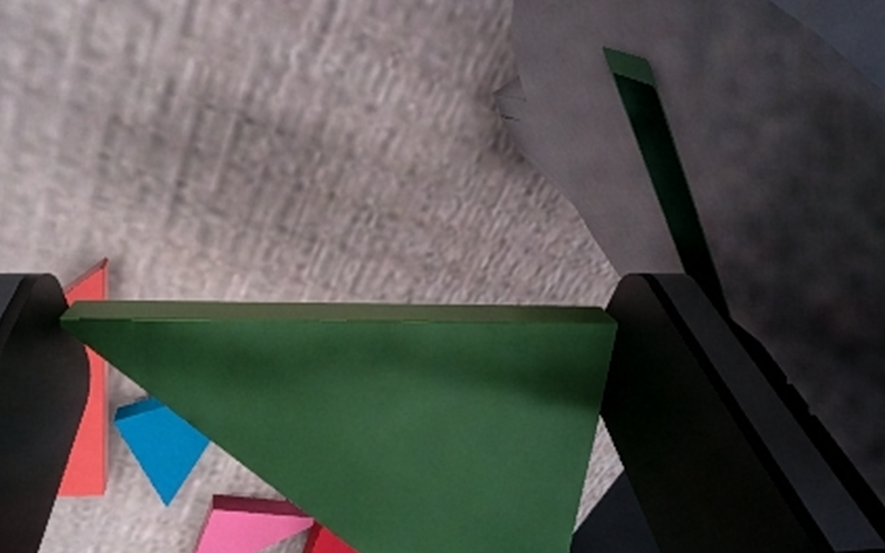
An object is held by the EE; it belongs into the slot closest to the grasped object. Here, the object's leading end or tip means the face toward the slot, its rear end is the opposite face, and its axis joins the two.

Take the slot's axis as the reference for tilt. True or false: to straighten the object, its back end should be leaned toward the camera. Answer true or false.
true
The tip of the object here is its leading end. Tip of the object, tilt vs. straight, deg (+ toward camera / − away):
4°
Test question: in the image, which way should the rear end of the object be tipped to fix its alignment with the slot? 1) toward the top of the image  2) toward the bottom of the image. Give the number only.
1
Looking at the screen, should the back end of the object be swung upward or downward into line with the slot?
upward
